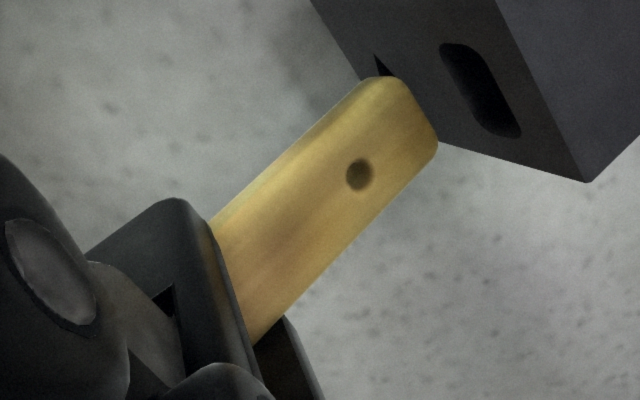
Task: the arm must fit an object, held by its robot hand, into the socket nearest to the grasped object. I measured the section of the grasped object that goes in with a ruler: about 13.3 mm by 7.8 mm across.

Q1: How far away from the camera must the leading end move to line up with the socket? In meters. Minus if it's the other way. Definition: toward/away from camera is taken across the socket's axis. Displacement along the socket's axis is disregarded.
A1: -0.006
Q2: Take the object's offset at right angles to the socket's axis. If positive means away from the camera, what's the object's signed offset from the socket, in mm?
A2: +6 mm
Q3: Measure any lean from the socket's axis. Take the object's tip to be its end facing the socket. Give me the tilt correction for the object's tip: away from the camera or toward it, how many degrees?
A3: Toward the camera, 7.0°
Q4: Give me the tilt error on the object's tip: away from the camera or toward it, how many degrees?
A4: Away from the camera, 7.0°
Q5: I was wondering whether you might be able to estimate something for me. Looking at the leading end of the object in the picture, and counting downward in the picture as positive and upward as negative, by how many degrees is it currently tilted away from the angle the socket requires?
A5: -2.7°
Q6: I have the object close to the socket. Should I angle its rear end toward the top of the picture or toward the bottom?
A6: Top
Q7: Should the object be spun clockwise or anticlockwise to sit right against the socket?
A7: clockwise
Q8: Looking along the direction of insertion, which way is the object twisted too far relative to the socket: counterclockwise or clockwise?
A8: counterclockwise
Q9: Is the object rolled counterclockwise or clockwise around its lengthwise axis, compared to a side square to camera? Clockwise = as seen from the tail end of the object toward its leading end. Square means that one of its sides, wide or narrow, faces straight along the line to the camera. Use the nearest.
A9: Clockwise
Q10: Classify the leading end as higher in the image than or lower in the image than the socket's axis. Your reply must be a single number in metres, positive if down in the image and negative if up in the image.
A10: -0.004
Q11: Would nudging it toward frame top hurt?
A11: Yes
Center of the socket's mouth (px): (479, 92)
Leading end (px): (410, 107)
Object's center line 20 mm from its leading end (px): (303, 211)
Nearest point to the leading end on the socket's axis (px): (446, 122)
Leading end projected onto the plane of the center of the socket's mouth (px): (442, 79)
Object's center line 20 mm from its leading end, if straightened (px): (295, 209)
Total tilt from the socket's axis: 7.5°
